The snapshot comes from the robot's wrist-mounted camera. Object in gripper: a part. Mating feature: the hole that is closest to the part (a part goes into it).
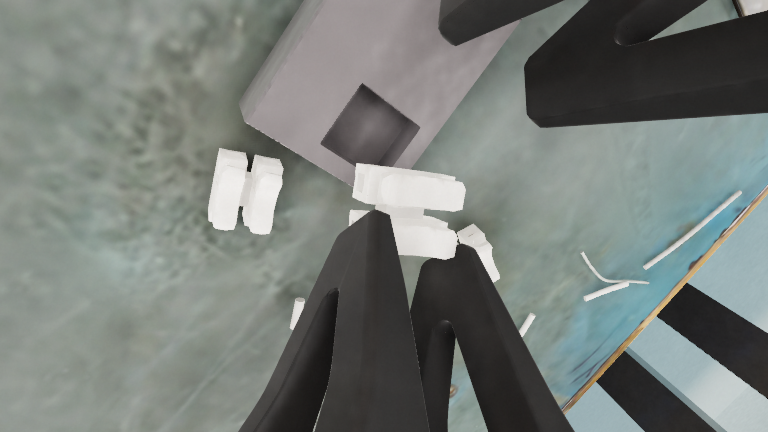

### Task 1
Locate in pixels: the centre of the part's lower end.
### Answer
(391, 207)
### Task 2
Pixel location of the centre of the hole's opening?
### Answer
(372, 135)
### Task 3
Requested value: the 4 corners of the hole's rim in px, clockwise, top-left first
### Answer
(362, 82), (421, 127), (380, 182), (319, 143)
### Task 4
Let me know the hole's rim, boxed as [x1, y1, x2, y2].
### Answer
[319, 82, 421, 182]
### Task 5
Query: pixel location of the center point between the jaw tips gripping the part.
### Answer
(407, 239)
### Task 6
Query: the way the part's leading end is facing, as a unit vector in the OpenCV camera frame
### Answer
[-0.41, -0.18, 0.89]
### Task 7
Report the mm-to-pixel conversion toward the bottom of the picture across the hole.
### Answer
3.7
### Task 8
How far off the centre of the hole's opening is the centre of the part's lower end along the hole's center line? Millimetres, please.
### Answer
27.1 mm
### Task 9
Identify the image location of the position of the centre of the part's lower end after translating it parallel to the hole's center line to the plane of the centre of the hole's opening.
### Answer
(356, 164)
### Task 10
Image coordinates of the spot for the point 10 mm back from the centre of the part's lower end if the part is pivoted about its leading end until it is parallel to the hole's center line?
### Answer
(409, 228)
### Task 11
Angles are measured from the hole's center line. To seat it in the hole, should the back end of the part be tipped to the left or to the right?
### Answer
left
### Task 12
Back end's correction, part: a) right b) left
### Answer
b
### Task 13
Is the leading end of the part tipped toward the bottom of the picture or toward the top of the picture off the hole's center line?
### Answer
down
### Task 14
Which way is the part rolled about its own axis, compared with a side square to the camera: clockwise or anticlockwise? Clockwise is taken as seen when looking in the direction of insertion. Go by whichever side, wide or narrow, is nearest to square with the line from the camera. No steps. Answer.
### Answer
anticlockwise
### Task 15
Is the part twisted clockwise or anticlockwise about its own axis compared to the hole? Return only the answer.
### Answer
anticlockwise
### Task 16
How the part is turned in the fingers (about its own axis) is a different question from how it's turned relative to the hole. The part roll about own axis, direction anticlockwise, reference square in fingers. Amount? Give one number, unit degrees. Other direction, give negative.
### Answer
15
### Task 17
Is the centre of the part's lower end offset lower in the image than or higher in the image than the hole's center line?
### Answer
lower
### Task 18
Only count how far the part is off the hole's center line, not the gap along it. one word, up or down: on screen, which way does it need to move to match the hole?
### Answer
up
